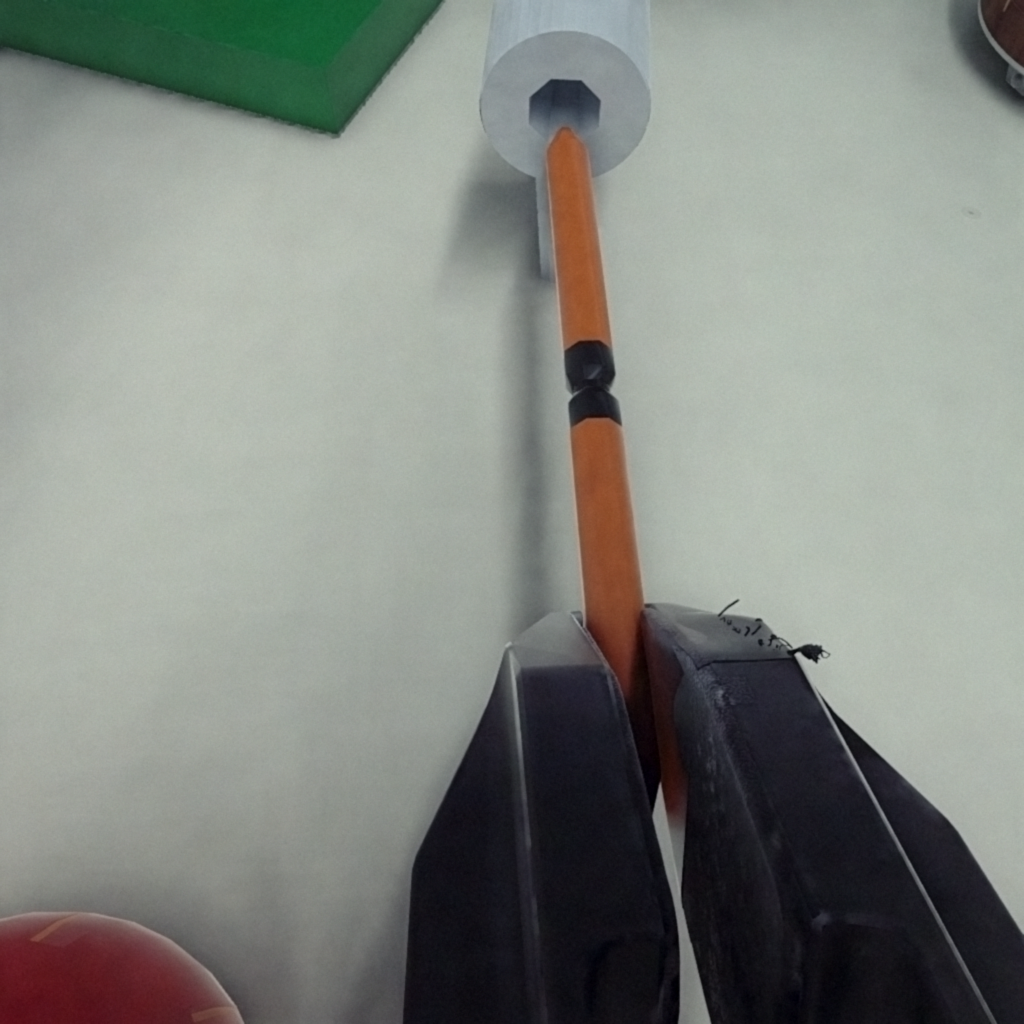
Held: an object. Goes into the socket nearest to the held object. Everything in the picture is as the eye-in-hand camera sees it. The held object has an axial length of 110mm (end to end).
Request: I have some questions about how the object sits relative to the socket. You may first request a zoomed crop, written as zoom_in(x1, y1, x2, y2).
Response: zoom_in(440, 10, 700, 270)
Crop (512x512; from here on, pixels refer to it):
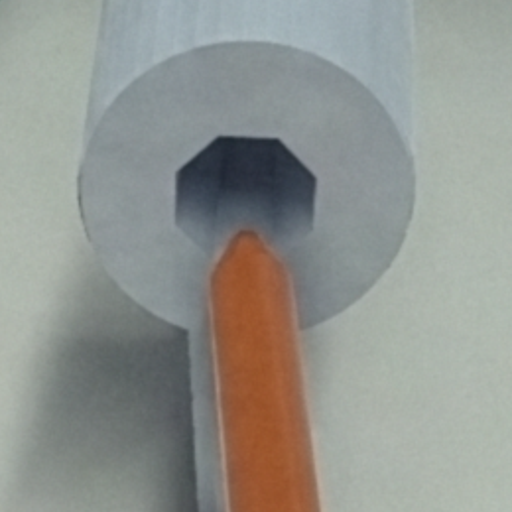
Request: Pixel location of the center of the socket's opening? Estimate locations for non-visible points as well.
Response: [244, 201]
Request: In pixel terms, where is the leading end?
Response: [245, 243]
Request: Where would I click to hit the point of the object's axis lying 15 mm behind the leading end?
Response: [257, 362]
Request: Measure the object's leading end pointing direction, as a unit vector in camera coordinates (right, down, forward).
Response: [-0.03, -0.84, 0.54]
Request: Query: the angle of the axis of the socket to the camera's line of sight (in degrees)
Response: 35
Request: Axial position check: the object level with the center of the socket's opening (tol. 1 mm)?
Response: Yes
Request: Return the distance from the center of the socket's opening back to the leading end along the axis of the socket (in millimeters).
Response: 0.4
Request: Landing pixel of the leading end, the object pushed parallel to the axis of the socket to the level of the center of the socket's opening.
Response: [245, 240]
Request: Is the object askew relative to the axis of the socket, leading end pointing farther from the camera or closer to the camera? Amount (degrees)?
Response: 1° farther
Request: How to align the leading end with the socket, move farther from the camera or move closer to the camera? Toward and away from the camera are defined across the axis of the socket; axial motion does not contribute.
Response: Closer
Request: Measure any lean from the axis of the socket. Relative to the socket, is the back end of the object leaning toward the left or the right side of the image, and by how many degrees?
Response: Toward the right side, 6 degrees
